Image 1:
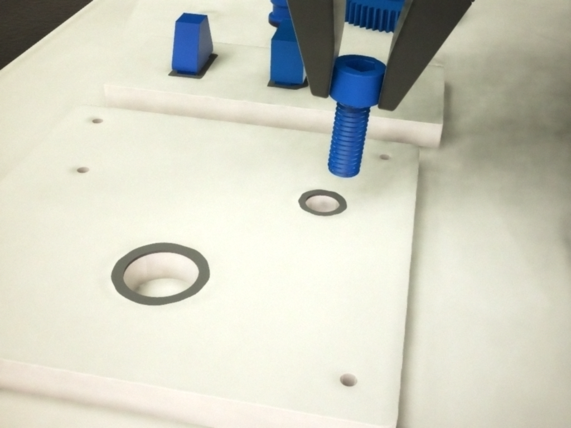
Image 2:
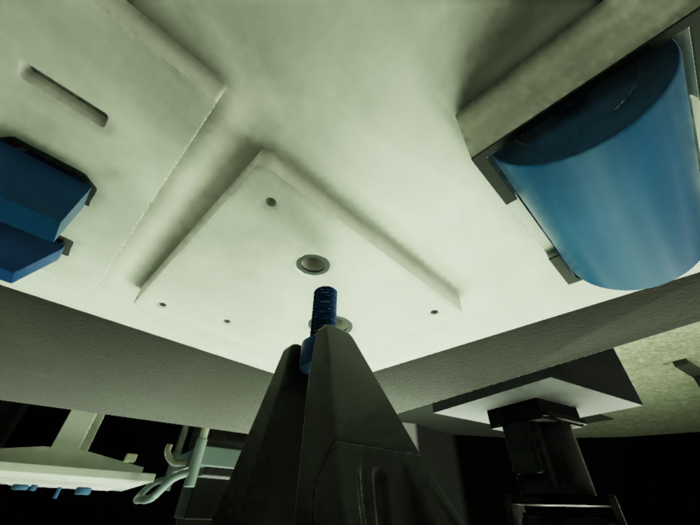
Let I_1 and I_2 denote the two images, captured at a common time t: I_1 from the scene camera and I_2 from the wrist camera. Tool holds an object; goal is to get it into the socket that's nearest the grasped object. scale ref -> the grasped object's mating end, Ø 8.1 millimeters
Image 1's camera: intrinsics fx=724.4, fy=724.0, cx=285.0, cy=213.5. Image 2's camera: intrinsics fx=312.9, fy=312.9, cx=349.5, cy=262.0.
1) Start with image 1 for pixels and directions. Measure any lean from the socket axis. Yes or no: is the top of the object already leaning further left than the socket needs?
no
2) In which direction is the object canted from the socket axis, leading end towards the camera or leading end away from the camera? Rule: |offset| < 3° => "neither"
neither
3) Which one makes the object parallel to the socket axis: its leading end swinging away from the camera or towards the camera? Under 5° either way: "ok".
ok
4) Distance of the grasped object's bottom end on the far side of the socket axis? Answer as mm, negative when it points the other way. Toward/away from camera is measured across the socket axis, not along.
-3.8
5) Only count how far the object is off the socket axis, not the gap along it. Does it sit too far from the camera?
No.
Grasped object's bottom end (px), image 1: (343, 169)
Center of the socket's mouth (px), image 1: (322, 202)
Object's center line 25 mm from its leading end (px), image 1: (358, 76)
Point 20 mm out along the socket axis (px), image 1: (327, 135)
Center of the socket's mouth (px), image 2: (313, 265)
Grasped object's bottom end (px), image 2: (325, 292)
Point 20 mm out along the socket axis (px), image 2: (307, 310)
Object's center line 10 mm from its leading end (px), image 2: (324, 316)
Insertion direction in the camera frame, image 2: [0.03, -0.78, 0.63]
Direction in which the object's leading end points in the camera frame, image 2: [0.00, -0.75, 0.66]
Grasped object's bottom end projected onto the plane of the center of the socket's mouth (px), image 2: (328, 263)
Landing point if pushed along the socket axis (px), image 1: (339, 211)
